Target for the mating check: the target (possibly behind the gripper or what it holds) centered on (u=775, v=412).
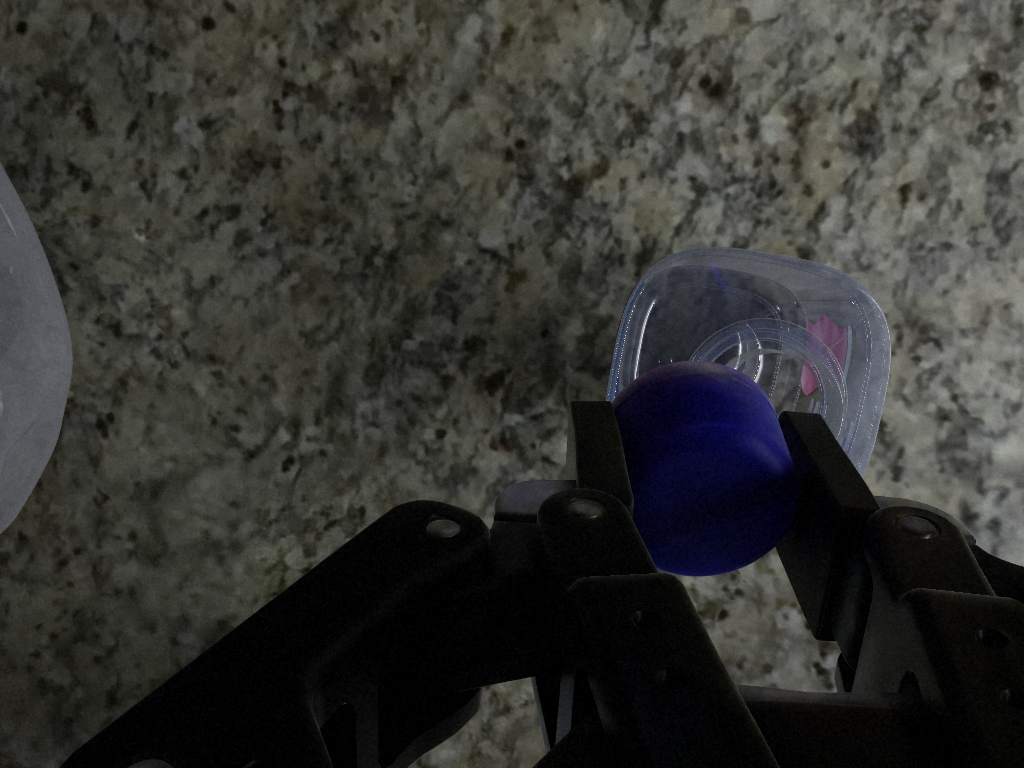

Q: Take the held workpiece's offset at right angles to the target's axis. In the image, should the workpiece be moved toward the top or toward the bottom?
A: Top

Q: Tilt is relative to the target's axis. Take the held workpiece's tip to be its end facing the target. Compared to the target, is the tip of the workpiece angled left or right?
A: Left.

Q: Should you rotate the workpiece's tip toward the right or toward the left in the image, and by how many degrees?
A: Toward the right, 5°

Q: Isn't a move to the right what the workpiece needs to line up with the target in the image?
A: Yes

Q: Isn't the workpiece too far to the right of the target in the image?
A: No

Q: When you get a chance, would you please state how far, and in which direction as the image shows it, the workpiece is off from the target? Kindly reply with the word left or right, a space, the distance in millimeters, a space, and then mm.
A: left 16.2 mm

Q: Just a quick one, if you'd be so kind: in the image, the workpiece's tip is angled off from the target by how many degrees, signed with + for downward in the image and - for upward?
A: -24°

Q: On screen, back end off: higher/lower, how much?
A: Lower, 24°

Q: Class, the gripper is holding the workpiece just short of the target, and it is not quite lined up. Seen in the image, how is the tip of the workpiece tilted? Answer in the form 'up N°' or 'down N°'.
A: up 24°
